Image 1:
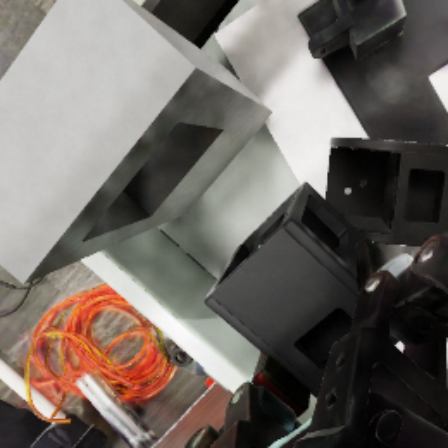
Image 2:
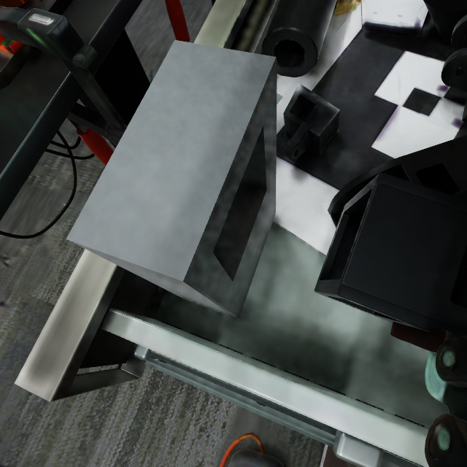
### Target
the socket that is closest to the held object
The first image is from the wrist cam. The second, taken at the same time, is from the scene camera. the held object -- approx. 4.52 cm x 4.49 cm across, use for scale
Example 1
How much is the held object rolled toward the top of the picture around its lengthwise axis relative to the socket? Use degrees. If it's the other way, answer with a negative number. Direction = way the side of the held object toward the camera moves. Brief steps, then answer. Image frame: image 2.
Across its leading end, its midline runs from (322, 293) to (359, 190)
Matched to the socket, that would run from (324, 292) to (357, 193)
So it's rolled about 9° toward the bottom of the picture
=> -9

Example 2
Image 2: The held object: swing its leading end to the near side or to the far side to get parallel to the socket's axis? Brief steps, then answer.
If it were straight, the held object would be seen about 96° from end-on
It's seen about 101° from end-on
Its tail end leans 101 - 96 = 5° to the far side, so its leading end points to the near side
=> far side

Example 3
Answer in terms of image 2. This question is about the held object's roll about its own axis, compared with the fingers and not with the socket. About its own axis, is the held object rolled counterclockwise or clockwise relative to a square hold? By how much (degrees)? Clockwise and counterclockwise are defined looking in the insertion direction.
1° counterclockwise

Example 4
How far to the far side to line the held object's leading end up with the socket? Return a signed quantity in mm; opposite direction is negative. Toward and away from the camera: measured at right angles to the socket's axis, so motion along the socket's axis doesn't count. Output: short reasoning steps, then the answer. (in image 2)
Image 2: leading end at (341, 240), socket at (246, 213)
Image 1: leading end at (258, 235), socket at (162, 178)
Let g be the gap along the axis, d the offset away from image 2's camera, and s the offset downward in image 2
s ≈ -0.4 mm
In image 2 it looks 39.9 mm out along the axis: 0.98 g + 0.21 d = 39.9
In image 1 it looks -8.0 mm across the axis (down is positive): -0.64 d + 0.77 s = -8.0
Solving: g = 38.1 mm, d = 12.0 mm
=> -12.0
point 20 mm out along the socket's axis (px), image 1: (205, 216)
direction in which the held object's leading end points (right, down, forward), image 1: [-0.72, -0.68, -0.15]
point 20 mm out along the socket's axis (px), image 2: (295, 228)
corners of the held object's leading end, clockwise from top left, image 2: (345, 203), (380, 170), (336, 295), (313, 291)
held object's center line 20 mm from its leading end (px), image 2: (391, 258)
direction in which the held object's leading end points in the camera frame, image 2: [-0.92, -0.36, 0.13]
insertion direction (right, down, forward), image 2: [-0.93, -0.29, 0.23]
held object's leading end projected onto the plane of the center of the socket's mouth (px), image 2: (251, 214)
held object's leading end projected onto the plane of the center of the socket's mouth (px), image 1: (182, 167)

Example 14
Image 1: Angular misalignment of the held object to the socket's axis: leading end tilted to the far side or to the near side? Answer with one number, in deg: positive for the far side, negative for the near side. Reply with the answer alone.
-7

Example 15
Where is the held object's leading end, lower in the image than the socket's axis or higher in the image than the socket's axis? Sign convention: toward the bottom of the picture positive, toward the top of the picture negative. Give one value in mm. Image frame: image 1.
-7.8

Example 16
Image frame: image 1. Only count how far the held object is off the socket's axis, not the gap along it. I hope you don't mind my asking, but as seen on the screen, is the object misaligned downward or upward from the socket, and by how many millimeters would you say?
Upward, 7.8 mm
